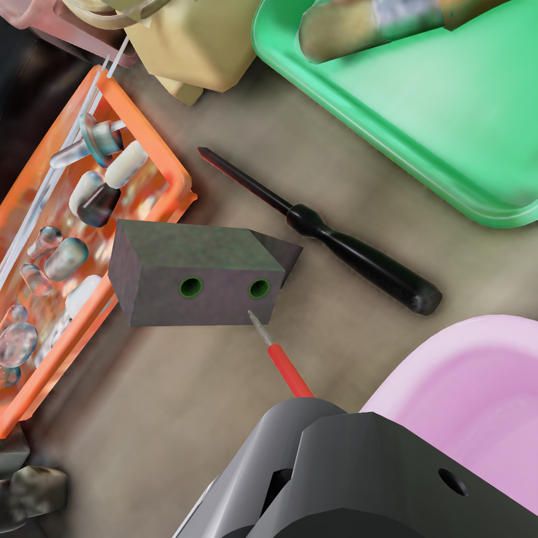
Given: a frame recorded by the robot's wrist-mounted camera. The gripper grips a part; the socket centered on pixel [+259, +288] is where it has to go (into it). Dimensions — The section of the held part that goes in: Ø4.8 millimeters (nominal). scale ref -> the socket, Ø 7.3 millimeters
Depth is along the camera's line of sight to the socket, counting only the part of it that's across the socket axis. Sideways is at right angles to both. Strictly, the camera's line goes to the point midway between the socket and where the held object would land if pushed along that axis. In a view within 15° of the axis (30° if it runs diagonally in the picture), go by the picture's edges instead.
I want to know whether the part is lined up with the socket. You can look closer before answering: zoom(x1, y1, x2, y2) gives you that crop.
zoom(170, 220, 320, 370)
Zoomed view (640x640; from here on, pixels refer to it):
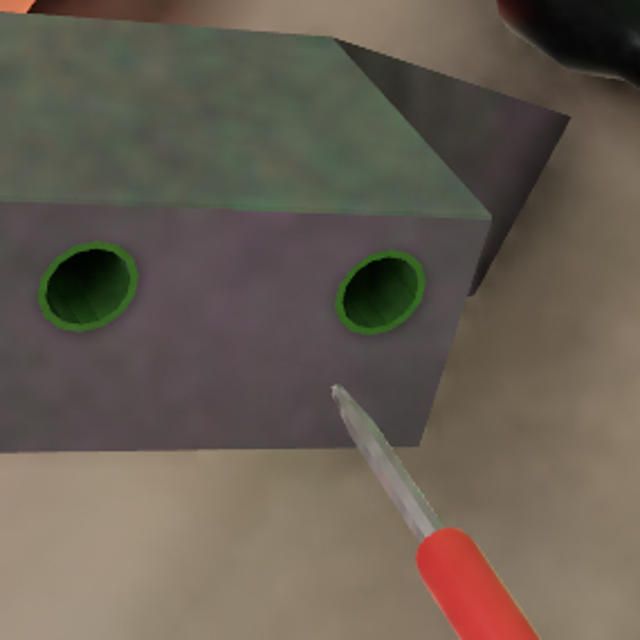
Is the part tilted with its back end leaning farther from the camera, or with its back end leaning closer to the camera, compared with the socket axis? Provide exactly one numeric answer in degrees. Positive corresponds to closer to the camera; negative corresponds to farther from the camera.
2
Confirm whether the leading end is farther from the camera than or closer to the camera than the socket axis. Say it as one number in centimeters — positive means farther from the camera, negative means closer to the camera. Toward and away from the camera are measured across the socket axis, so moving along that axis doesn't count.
-0.93
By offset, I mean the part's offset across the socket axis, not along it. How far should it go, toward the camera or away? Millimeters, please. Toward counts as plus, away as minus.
-9.3 mm
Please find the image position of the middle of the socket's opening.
(380, 292)
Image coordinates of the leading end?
(336, 389)
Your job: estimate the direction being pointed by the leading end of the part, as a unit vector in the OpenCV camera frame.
[-0.38, -0.49, 0.78]
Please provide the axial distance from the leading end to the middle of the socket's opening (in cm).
1.68 cm
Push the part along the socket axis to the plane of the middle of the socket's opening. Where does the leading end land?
(258, 282)
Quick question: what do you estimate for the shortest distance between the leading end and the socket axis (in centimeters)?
1.22 cm
